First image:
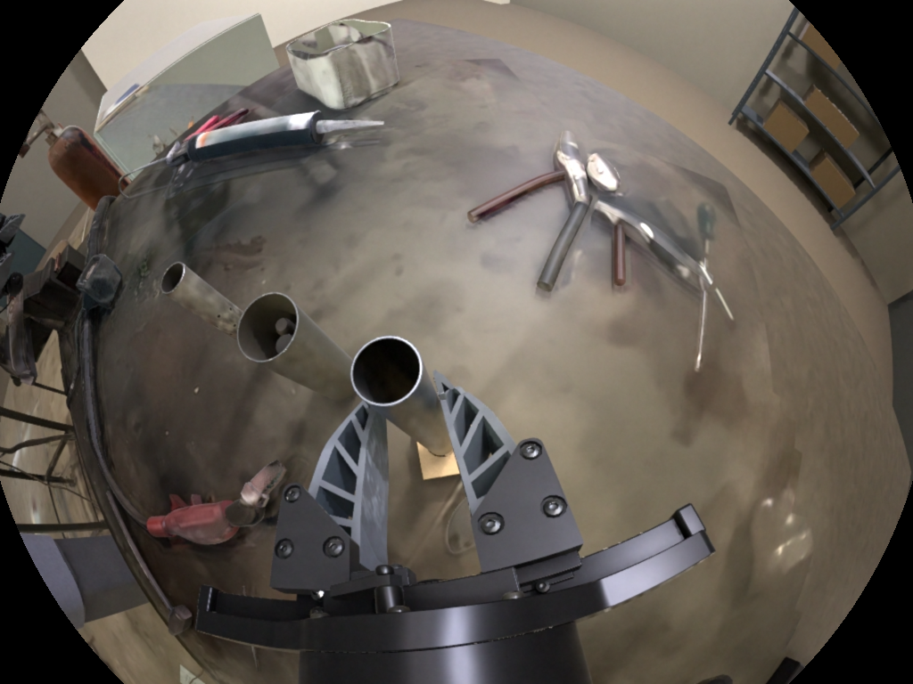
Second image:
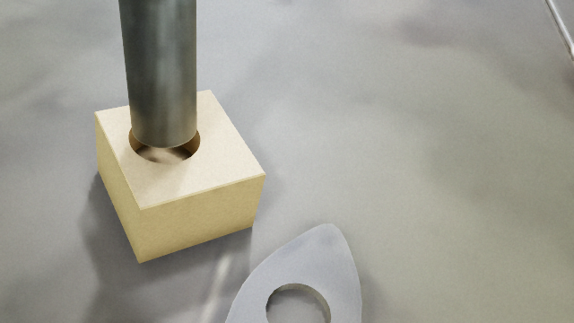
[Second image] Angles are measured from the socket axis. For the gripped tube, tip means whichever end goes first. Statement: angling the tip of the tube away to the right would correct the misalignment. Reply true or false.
false
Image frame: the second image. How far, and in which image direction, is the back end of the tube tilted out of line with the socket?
5° to the left
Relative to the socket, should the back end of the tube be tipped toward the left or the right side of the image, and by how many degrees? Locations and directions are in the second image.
Toward the right side, 5 degrees
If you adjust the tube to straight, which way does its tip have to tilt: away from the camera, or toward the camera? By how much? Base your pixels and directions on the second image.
Away from the camera, 5 degrees
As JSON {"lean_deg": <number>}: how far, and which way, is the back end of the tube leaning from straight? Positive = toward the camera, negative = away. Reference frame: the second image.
{"lean_deg": -5}
